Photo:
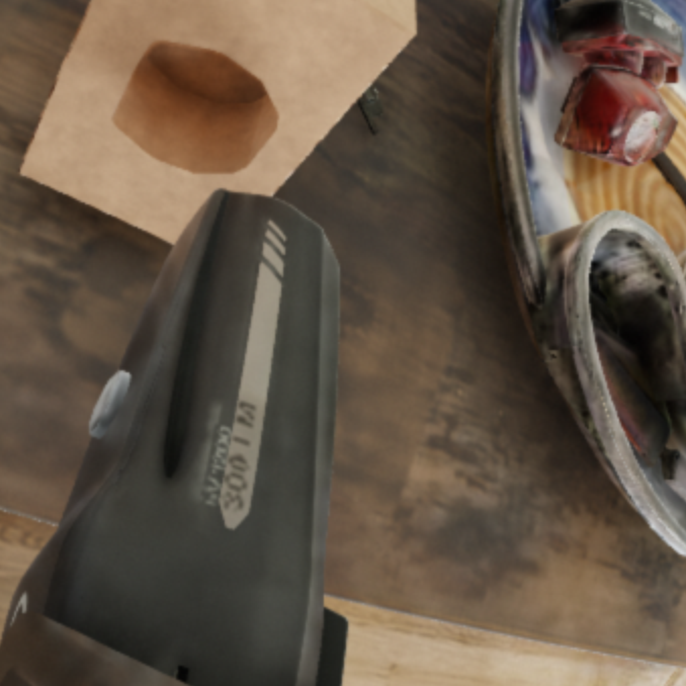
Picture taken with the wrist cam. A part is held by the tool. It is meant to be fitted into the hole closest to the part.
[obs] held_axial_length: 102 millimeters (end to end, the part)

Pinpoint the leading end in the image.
(249, 251)

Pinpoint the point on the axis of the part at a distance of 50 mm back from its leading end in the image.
(195, 512)

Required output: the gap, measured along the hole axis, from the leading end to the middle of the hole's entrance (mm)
29.7 mm

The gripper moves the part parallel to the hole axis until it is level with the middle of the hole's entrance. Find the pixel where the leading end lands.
(273, 141)

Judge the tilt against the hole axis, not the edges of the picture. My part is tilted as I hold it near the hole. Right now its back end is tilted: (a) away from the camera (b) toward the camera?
b

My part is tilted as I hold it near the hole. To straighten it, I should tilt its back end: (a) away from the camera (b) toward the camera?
a

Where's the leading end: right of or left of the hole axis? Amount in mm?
right, 16.7 mm

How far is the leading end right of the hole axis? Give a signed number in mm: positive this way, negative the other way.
16.7

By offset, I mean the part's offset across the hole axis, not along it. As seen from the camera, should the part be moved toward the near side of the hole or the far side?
near
